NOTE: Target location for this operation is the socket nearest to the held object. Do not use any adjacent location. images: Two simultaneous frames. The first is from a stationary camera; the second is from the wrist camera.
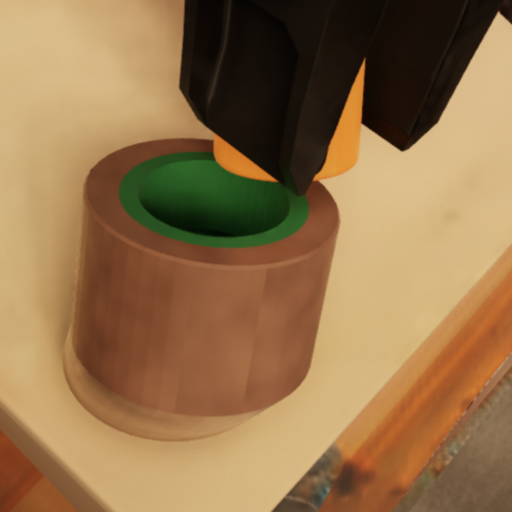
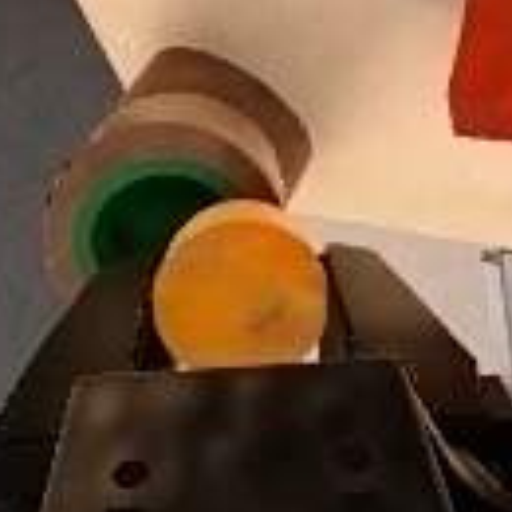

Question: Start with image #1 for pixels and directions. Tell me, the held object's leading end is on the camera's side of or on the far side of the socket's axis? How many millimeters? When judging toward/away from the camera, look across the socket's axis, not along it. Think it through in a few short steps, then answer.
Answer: Image #1: leading end at x=284, y=159, socket at x=213, y=196
Image #2: leading end at x=240, y=268, socket at x=165, y=242
Let g be the gap along the axis, d the offset away from image #1's camera, and s the offset to the right in image #1
s ≈ 11.7 mm
In image #1 it looks 8.6 mm out along the axis: 0.88 g + 0.48 d - 0.01 s = 8.6
In image #2 it looks 0.8 mm out along the axis: 0.37 g - 0.79 d + 0.49 s = 0.8
Solving: g = 5.2 mm, d = 8.7 mm
Answer: Far side, 8.7 mm

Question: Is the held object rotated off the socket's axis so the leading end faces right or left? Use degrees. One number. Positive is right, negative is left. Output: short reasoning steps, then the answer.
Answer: Leading end at x=284, y=159
10 mm back along its center line: x=286, y=106
If it were straight, that would be at x=293, y=110
The difference has a component of 6.9 px left
At about 5.56 px/mm, that's 6.9 / 5.56 = 1.2 mm
Its rear end leans asin(1.2 / 10) = 7° that way, so its leading end points right
Answer: +7

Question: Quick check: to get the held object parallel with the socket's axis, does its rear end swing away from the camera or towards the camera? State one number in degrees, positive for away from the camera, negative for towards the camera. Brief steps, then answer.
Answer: If it were straight, the held object would be seen about 64° from end-on
It's seen about 71° from end-on
Its rear end leans 71 - 64 = 7° away from the camera, so its leading end points towards the camera
Answer: -7
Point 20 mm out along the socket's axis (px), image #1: x=228, y=94
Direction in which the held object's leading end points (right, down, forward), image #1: [-0.03, 0.94, 0.35]
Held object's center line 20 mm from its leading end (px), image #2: x=240, y=295
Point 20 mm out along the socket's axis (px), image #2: x=152, y=285
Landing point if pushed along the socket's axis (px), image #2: x=241, y=257
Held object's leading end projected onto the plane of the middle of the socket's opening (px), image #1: x=280, y=184
